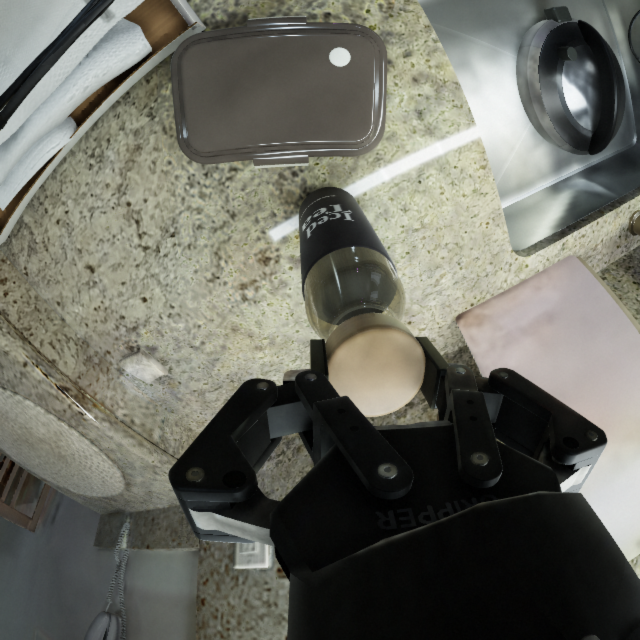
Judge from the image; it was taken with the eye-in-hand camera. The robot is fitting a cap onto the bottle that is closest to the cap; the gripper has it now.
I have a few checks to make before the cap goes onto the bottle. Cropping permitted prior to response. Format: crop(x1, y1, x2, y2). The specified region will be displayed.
crop(280, 270, 450, 440)
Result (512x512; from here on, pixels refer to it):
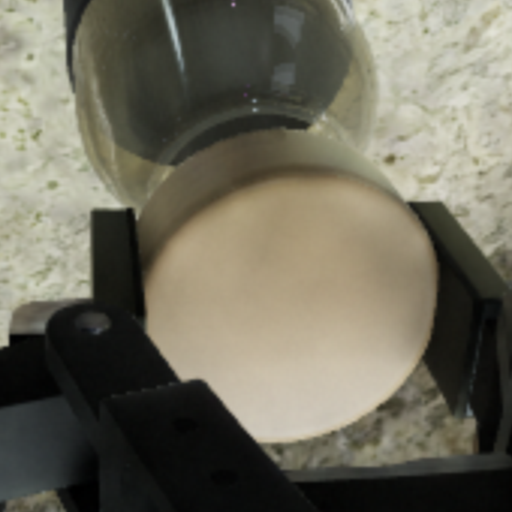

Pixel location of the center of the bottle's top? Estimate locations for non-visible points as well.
[253, 191]

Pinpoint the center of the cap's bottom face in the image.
[269, 260]

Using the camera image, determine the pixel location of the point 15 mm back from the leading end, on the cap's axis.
[284, 301]

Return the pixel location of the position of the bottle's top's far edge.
[272, 263]

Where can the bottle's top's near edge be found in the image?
[230, 108]

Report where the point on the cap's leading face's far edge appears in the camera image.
[301, 372]

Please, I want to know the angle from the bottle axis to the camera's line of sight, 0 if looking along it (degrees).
41

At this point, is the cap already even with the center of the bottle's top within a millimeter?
no

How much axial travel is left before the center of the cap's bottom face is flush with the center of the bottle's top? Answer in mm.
23.7 mm

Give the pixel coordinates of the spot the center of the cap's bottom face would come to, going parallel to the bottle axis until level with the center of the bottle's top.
[246, 176]

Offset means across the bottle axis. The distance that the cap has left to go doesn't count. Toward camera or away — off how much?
4.2 mm toward the camera.

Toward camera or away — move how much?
4.2 mm away from the camera.

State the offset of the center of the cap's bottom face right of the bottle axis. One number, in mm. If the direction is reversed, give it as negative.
-0.6

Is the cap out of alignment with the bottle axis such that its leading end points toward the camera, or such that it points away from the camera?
away

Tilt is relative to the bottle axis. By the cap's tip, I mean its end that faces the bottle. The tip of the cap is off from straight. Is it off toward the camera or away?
away
